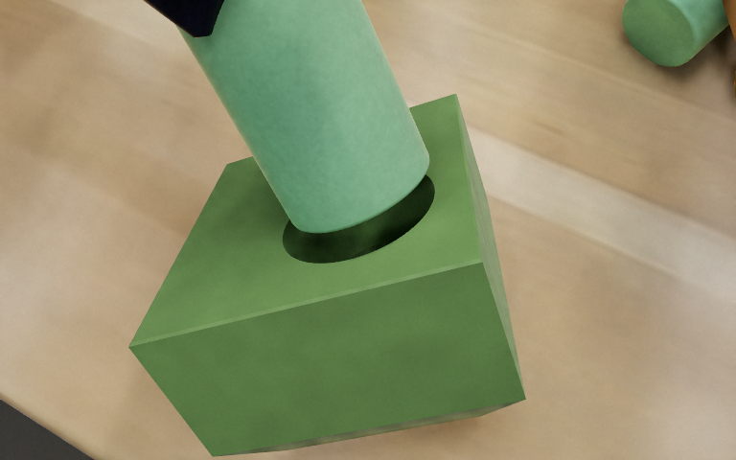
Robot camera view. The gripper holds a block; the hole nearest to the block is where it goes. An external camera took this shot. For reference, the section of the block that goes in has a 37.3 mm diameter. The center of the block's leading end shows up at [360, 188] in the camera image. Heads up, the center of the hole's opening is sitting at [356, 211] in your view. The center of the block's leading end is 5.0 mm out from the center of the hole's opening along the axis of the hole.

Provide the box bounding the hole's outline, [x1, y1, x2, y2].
[282, 167, 434, 263]

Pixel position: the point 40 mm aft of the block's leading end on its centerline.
[282, 37]

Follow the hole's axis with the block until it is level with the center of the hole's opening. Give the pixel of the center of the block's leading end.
[367, 205]

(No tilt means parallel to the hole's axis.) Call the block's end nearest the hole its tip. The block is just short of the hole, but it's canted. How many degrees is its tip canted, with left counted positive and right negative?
-4°

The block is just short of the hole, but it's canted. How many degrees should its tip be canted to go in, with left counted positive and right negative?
+4°

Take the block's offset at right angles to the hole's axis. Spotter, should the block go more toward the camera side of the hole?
Yes

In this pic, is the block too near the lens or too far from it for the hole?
Too far

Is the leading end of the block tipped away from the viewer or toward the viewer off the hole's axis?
toward

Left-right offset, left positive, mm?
-3.0 mm

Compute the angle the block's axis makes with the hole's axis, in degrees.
5°
